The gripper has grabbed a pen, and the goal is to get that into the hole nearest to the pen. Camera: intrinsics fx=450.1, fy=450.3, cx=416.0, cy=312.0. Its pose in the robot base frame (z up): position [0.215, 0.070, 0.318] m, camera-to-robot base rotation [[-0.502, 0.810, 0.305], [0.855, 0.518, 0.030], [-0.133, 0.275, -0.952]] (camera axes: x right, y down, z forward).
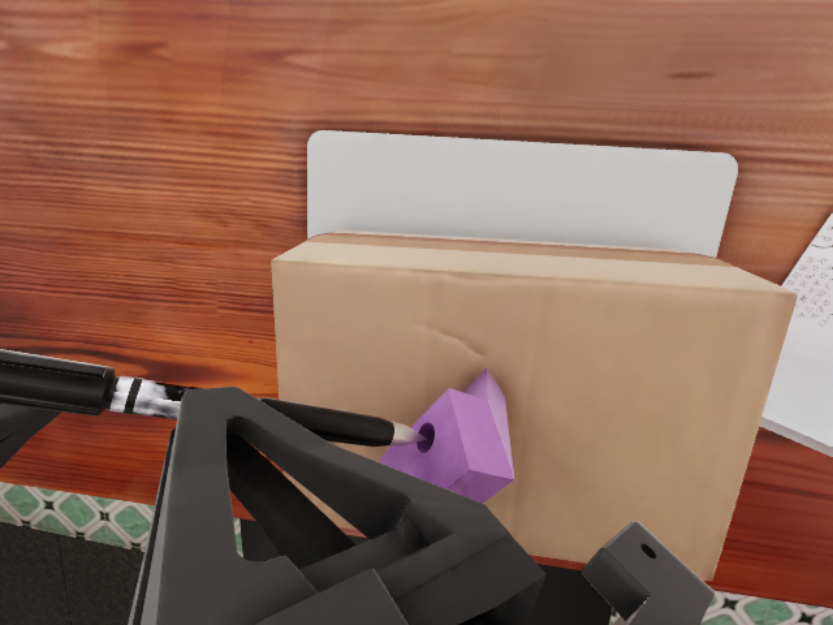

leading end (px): (427, 439)
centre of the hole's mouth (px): (425, 437)
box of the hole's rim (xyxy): [416, 422, 434, 453]
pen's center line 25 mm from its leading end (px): (360, 429)
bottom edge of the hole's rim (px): (422, 453)
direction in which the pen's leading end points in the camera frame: [0.87, 0.25, 0.44]
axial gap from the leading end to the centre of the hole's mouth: 2 mm
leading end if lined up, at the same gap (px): (422, 436)
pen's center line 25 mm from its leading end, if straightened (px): (364, 423)
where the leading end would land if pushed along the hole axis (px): (431, 440)
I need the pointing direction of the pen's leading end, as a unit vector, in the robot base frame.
[-0.10, 0.88, -0.46]
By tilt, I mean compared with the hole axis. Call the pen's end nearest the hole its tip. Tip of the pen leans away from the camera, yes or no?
No
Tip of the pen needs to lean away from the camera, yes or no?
Yes
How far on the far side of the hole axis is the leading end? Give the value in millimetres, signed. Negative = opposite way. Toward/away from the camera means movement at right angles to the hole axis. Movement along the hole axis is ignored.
-4
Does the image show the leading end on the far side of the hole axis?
no
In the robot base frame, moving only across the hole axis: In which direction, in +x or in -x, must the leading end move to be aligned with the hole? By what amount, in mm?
2 mm +x
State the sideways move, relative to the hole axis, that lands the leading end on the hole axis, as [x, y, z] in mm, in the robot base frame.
[2.0, -1.5, -2.9]
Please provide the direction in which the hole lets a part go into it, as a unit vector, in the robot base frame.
[0.00, 0.89, -0.46]
